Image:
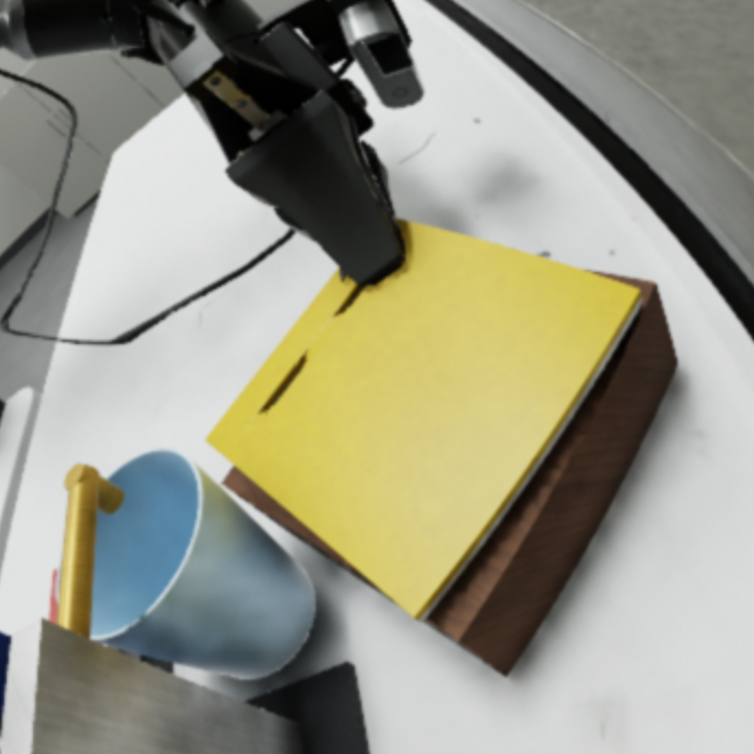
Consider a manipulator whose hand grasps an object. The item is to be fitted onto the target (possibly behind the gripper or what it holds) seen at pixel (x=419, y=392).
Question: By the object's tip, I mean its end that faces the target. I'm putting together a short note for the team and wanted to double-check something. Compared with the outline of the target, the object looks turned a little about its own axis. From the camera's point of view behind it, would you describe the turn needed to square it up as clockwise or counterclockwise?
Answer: Counterclockwise
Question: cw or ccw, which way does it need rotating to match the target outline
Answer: ccw
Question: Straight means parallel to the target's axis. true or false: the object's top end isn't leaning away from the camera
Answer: true
